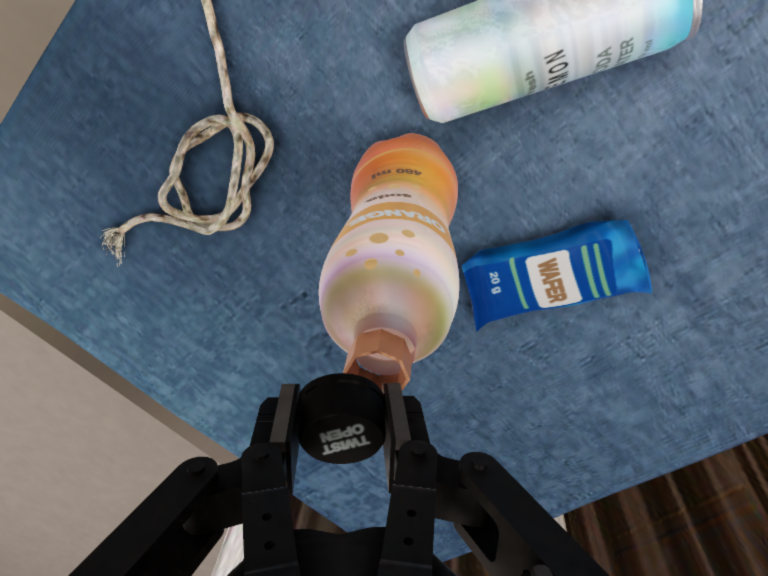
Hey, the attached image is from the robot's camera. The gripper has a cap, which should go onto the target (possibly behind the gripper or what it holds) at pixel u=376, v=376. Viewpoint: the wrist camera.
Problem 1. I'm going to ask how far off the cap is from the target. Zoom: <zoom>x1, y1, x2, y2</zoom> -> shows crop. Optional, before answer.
<zoom>220, 320, 420, 520</zoom>
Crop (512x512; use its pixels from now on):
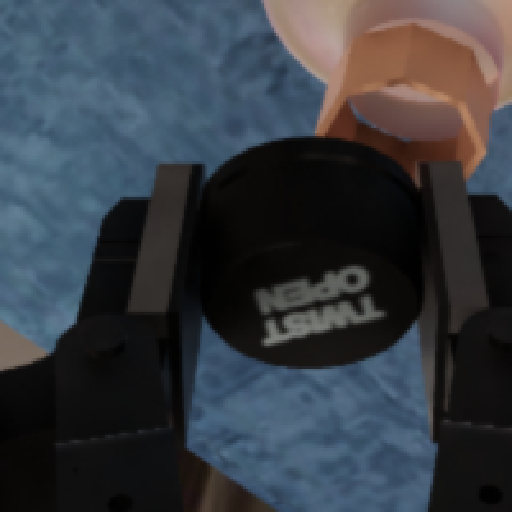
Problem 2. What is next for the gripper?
Swing the cap's tail end 10° to the left and 4° nearer to the camera, pivoting on its leading end. Shift the cap 11 mm to the right and 1 mm further from the camera. Then push it straight on.
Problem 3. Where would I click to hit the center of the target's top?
(400, 143)
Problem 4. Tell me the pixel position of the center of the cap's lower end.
(310, 211)
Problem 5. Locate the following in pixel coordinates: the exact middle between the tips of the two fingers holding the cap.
(310, 237)
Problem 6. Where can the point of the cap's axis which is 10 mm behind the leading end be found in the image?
(310, 266)
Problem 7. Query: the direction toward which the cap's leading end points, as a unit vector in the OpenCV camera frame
[-0.06, -0.63, 0.77]
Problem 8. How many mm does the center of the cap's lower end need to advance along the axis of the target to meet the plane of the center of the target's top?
19 mm
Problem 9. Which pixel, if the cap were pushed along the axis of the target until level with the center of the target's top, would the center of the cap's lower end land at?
(331, 124)
